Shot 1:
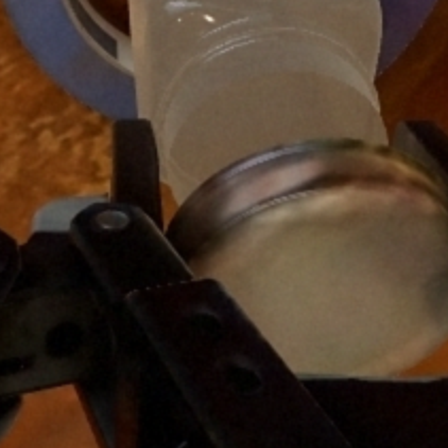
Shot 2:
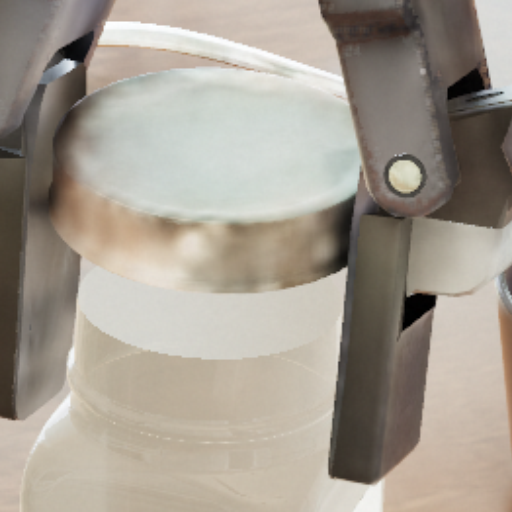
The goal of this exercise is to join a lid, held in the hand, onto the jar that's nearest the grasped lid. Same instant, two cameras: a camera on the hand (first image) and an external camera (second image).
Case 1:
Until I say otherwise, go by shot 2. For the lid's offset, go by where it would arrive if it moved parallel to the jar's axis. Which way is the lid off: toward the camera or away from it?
Toward the camera, 5.4 mm.
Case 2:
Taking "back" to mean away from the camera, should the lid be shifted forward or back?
back
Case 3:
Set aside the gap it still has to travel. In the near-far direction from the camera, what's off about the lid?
It's too near the camera.
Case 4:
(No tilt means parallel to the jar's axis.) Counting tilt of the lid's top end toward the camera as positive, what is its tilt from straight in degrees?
3.8°
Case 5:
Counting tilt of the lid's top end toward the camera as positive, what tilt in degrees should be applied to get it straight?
-3.8°
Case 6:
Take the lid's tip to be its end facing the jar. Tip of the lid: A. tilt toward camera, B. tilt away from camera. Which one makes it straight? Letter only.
A
